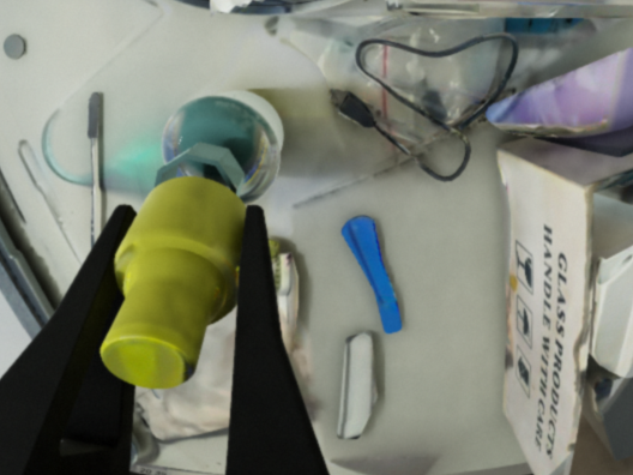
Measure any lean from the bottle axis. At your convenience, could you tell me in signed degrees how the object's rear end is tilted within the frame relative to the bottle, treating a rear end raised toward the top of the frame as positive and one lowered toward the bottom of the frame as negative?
-15°

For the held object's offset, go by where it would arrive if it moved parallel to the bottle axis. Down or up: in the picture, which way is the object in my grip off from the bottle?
down

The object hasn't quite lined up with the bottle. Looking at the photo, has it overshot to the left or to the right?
It has overshot to the right.

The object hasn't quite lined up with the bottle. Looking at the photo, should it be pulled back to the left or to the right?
It should be pulled back to the left.
